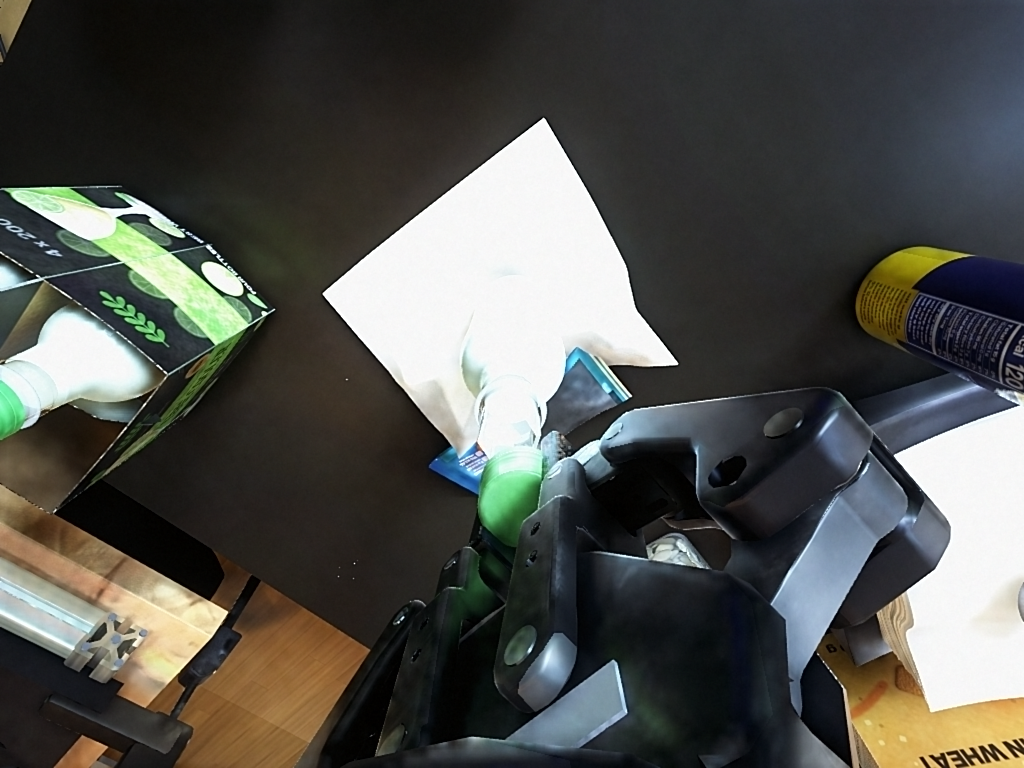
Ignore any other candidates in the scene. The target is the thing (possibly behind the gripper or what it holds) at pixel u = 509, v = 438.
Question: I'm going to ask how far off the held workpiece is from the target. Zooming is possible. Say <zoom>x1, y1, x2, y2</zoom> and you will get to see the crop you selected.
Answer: <zoom>420, 360, 620, 560</zoom>
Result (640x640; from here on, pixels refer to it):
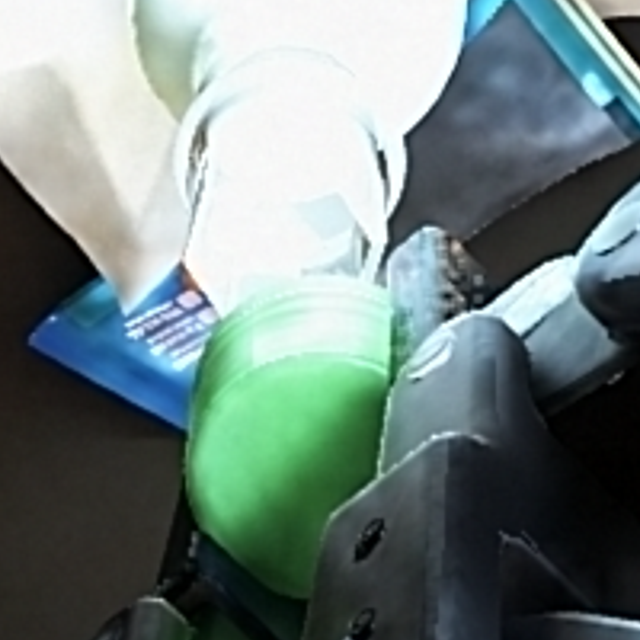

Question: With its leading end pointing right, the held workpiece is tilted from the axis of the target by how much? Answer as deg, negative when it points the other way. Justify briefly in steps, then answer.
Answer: Leading end at [322, 394]
10 mm back along its center line: [323, 443]
If it were straight, that would be at [322, 457]
The difference has a component of 0.7 px right
At about 10.66 px/mm, that's 0.7 / 10.66 = 0.1 mm
Its tail end leans asin(0.1 / 10) = 1° that way, so its leading end points left
Final answer: -1

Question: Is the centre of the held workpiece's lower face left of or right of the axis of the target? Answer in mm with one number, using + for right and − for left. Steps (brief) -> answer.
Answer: Leading end at [322, 394], target at [284, 251]
Gap along the axis ≈ 9.4 mm
Pushed straight on, it lands at [322, 342]
Its miss has a component of 40.1 px right
Scale that way ≈ 9.61 px/mm
Offset = 40.1 / 9.61 = 4.2 mm
Final answer: +4.2

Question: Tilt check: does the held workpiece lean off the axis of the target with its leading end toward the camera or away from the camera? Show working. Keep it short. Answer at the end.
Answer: If it were straight, the held workpiece would be seen about 35° from end-on
It's seen about 26° from end-on
Its tail end leans 35 - 26 = 9° toward the camera, so its leading end points away from the camera
Final answer: away

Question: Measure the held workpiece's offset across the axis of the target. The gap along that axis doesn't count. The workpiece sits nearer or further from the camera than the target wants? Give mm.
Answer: Further, 11.0 mm.

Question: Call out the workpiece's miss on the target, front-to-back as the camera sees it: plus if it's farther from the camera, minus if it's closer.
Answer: +11.0 mm
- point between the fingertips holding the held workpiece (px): [378, 391]
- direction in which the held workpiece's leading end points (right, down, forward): [0.01, -0.25, 0.97]
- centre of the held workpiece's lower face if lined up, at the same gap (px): [282, 299]
